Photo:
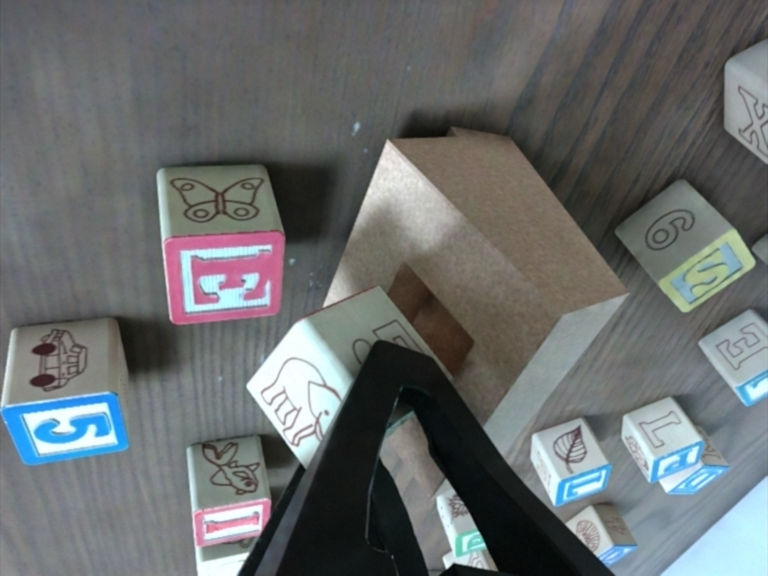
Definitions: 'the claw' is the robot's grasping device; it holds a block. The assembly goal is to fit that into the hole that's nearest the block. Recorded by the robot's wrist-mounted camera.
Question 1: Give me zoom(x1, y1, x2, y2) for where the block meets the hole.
zoom(140, 100, 520, 480)
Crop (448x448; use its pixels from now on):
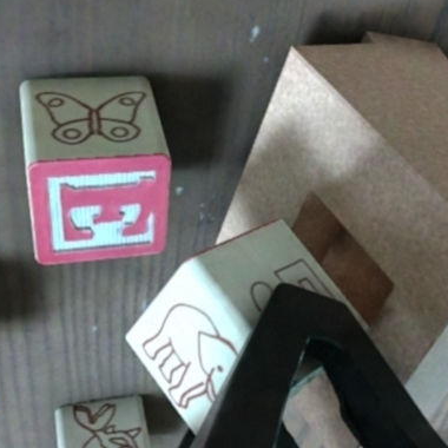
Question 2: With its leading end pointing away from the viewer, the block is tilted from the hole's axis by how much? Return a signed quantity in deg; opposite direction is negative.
12
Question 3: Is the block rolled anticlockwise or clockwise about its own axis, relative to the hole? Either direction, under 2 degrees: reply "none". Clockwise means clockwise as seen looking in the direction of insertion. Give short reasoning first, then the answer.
Across its leading end, its midline runs from (248, 255) to (333, 362)
Matched to the hole, that would run from (242, 264) to (340, 354)
So it's rolled about 12° clockwise
=> clockwise
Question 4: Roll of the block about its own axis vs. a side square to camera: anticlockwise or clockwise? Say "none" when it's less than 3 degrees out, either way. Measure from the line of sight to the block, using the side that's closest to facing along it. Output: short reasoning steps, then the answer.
Across its leading end, its midline runs from (248, 255) to (333, 362)
Square to the camera, that would run from (255, 248) to (325, 367)
So it's rolled about 11° anticlockwise
=> anticlockwise
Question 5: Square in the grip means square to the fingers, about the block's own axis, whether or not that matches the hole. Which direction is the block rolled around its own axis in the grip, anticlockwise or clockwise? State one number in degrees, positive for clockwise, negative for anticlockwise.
7
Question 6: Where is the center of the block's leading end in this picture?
(290, 307)
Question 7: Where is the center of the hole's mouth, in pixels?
(325, 282)
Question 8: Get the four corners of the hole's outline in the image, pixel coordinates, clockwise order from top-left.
(310, 187), (395, 285), (339, 375), (267, 280)
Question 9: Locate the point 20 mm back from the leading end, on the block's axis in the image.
(231, 342)
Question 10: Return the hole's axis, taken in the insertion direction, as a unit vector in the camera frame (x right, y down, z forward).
[0.77, -0.17, 0.62]
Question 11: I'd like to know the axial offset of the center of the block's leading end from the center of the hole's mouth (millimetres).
11.3
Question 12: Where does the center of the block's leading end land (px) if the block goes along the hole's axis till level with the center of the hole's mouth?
(328, 295)
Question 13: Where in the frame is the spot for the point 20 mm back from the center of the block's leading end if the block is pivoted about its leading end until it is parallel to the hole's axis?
(214, 331)
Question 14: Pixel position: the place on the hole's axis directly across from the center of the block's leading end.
(287, 293)
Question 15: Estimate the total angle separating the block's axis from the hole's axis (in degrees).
15
